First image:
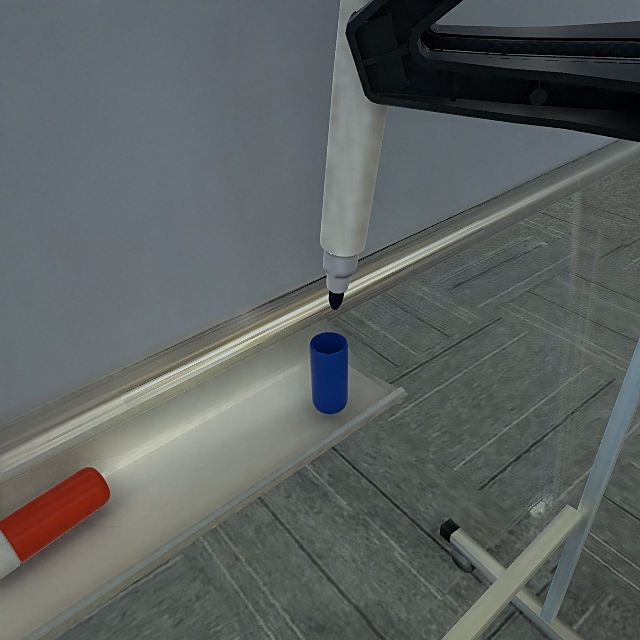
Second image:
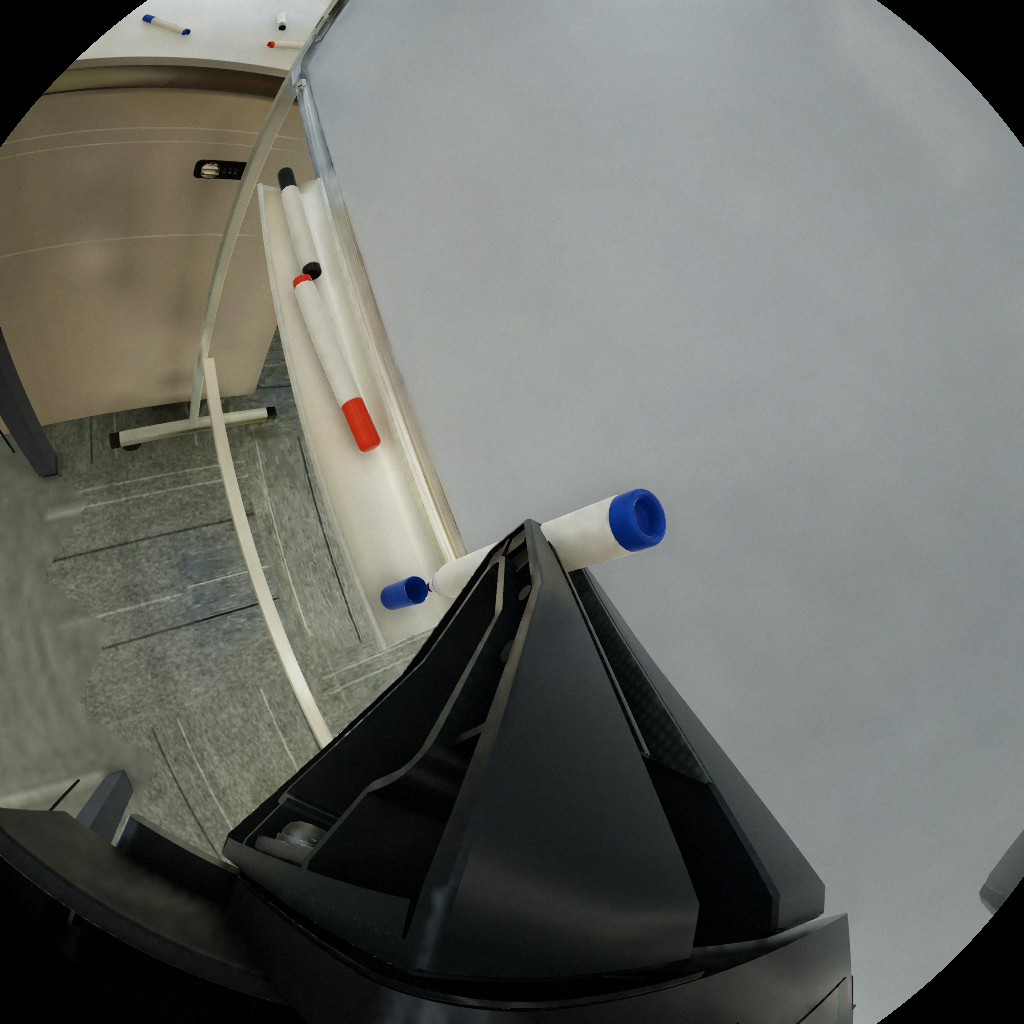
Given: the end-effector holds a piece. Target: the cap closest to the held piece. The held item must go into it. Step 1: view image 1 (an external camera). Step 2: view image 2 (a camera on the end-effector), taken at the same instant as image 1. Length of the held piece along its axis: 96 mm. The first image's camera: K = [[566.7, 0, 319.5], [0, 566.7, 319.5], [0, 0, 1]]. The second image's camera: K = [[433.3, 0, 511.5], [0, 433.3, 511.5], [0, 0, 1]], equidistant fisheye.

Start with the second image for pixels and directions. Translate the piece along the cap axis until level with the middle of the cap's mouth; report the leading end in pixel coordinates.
x=412, y=592
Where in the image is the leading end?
x=428, y=587
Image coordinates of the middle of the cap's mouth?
x=416, y=589
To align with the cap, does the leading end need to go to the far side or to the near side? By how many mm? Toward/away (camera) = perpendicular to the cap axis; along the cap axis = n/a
far side, 1.8 mm
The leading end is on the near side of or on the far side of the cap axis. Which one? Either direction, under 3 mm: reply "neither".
neither
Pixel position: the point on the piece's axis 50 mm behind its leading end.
x=503, y=564
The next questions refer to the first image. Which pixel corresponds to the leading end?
x=334, y=309
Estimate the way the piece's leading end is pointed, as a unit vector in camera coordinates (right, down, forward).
[-0.08, 0.75, 0.66]
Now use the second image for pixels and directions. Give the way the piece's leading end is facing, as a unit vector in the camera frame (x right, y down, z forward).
[-0.54, 0.26, 0.80]
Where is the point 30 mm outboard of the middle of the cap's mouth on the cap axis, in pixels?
x=460, y=575
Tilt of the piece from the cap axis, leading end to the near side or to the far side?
far side
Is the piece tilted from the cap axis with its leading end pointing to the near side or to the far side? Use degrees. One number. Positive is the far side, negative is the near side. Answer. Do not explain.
8
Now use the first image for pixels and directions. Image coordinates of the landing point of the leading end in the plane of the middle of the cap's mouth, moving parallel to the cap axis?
x=334, y=345
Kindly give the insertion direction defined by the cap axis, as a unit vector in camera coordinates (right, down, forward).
[0.01, 0.82, 0.58]
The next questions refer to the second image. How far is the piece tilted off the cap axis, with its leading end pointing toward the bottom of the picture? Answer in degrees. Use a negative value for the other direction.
0
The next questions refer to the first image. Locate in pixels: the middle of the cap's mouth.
x=328, y=343
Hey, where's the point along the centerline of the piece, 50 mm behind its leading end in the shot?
x=357, y=120
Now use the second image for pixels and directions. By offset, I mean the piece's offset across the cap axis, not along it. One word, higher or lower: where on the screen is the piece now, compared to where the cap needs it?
lower
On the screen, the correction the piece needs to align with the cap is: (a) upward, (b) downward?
(a) upward
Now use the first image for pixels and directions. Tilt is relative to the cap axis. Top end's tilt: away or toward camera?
toward
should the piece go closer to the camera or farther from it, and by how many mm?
farther from the camera, 1.0 mm
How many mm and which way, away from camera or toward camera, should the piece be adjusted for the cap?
1.0 mm away from the camera.
